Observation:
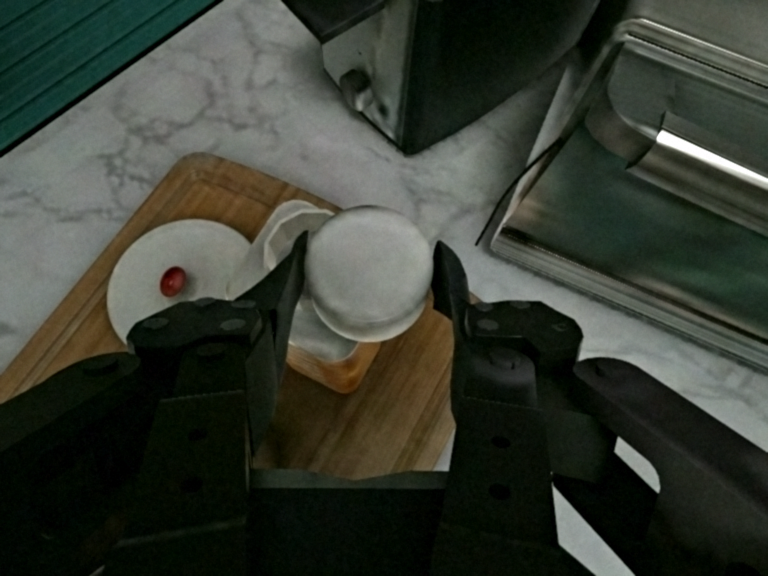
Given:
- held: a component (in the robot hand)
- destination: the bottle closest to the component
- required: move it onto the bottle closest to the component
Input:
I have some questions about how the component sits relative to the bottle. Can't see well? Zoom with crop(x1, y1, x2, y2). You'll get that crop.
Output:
crop(260, 150, 600, 490)
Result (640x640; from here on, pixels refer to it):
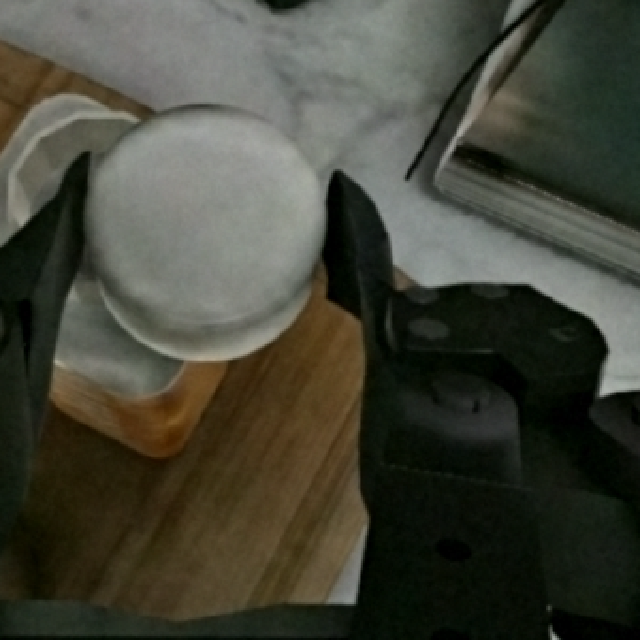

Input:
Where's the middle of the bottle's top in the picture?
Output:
(99, 194)

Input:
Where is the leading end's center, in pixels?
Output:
(206, 253)

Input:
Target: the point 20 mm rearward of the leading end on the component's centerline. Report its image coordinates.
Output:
(207, 215)

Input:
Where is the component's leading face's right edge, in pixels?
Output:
(316, 239)

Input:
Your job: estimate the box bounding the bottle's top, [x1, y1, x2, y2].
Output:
[6, 111, 191, 282]

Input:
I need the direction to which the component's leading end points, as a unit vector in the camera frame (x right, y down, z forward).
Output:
[-0.03, 0.31, 0.95]

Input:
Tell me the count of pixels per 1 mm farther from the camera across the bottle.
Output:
4.7

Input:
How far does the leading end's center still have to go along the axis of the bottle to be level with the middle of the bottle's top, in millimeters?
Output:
3.9 mm

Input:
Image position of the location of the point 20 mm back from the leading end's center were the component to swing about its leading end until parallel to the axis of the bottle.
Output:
(208, 216)

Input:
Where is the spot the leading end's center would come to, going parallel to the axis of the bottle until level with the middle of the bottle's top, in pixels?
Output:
(206, 259)

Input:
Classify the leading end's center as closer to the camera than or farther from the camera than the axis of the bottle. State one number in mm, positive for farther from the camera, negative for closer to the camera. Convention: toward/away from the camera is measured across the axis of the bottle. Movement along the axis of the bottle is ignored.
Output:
-16.0

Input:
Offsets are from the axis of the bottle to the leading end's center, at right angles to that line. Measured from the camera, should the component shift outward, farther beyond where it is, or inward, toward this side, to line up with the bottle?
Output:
Outward

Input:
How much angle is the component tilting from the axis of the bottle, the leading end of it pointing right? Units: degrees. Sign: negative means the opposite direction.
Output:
1
